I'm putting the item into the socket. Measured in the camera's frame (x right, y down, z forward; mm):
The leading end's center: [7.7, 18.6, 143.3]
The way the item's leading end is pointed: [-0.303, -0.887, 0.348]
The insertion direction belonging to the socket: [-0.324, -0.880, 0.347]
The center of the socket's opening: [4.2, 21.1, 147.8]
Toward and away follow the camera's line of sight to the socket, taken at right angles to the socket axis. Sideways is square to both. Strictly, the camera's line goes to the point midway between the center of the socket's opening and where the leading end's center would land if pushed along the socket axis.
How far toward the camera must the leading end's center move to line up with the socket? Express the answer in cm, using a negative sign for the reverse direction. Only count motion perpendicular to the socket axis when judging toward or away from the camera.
-0.46

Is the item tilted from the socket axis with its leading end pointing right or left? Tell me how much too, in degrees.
1° right

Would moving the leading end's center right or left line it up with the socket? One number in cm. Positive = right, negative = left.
-0.42
